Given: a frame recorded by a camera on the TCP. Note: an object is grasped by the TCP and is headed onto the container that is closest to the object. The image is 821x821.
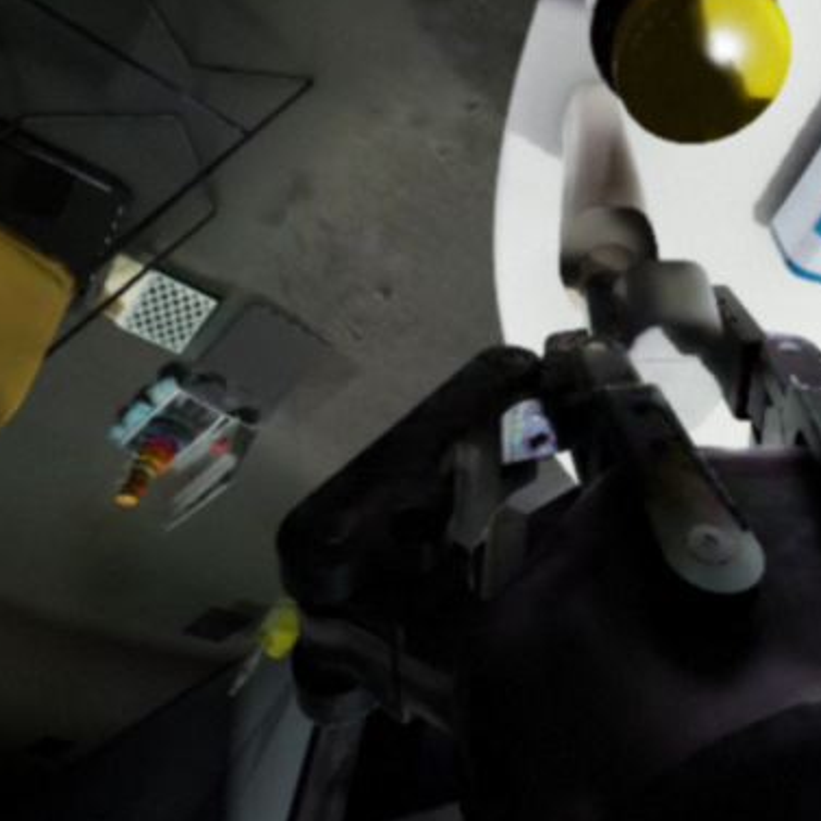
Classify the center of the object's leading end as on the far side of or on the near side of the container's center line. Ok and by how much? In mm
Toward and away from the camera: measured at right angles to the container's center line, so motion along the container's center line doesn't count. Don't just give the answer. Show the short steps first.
Leading end at (658, 318), container at (612, 292)
Gap along the axis ≈ 9.8 mm
Pushed straight on, it lands at (653, 295)
Its miss has a component of 7.7 px to the far side
Scale that way ≈ 2.42 px/mm
Offset = 7.7 / 2.42 = 3.2 mm
=> Far side, 3.2 mm

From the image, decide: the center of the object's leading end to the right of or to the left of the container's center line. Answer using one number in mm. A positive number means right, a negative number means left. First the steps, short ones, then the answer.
Leading end at (658, 318), container at (612, 292)
Gap along the axis ≈ 9.8 mm
Pushed straight on, it lands at (653, 295)
Its miss has a component of 40.7 px right
Scale that way ≈ 3.34 px/mm
Offset = 40.7 / 3.34 = 12.2 mm
=> +12.2

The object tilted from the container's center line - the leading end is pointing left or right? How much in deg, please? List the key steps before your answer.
Leading end at (658, 318)
20 mm back along its center line: (670, 376)
If it were straight, that would be at (668, 375)
The difference has a component of 1.7 px right
At about 3.91 px/mm, that's 1.7 / 3.91 = 0.4 mm
Its tail end leans asin(0.4 / 20) = 1° that way, so its leading end points left
=> Left, 1°

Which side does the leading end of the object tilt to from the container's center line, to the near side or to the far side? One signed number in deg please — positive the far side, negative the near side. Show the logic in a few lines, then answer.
If it were straight, the object would be seen about 47° from end-on
It's seen about 48° from end-on
Its tail end leans 48 - 47 = 1° to the far side, so its leading end points to the near side
=> -1
